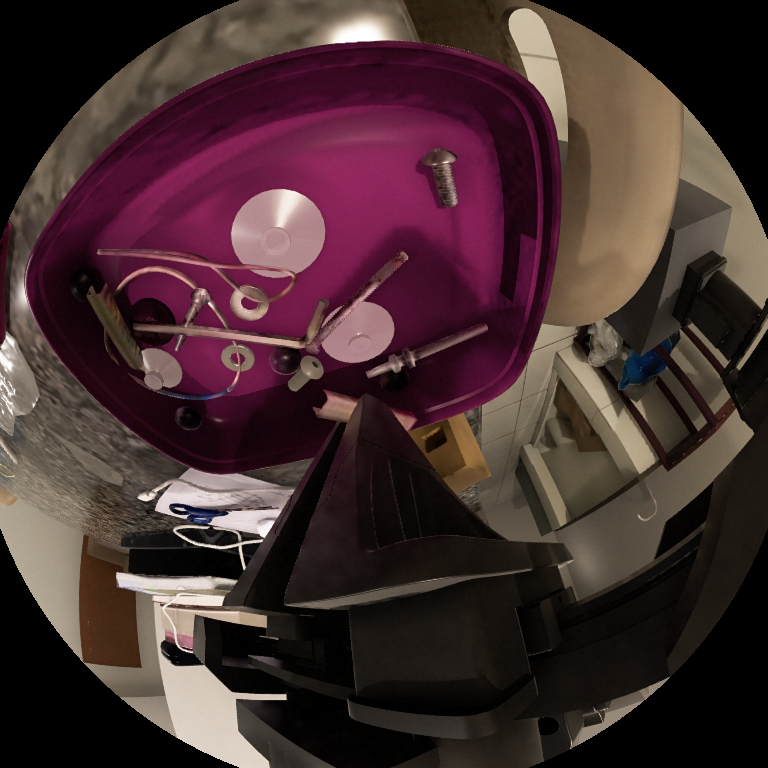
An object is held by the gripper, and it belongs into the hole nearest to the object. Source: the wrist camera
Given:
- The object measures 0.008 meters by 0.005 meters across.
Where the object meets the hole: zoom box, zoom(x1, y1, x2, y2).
zoom(380, 400, 480, 500)
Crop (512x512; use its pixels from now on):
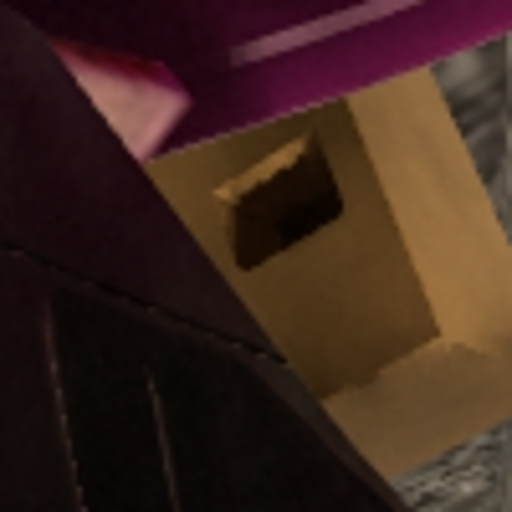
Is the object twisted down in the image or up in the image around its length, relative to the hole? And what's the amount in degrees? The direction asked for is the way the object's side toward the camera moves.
Up, 16 degrees
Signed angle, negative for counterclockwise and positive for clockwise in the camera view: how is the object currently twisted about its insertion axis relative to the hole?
-16°
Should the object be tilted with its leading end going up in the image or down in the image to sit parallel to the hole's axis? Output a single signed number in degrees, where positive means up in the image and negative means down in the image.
-9
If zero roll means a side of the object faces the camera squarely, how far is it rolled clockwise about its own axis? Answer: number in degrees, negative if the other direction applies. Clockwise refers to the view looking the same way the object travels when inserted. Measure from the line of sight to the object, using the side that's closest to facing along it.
33
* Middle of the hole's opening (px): (277, 202)
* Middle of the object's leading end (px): (150, 118)
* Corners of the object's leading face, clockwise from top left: (163, 63), (195, 102), (138, 172), (107, 133)
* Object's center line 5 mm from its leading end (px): (113, 110)
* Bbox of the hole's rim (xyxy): [211, 127, 347, 276]
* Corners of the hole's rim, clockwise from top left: (211, 193), (314, 127), (347, 212), (239, 276)
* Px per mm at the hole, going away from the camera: 8.5
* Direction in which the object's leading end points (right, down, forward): [0.68, 0.23, 0.70]
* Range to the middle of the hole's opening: 13.9 cm
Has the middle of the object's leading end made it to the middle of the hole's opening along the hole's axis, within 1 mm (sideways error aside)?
No
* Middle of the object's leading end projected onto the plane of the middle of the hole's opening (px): (285, 185)
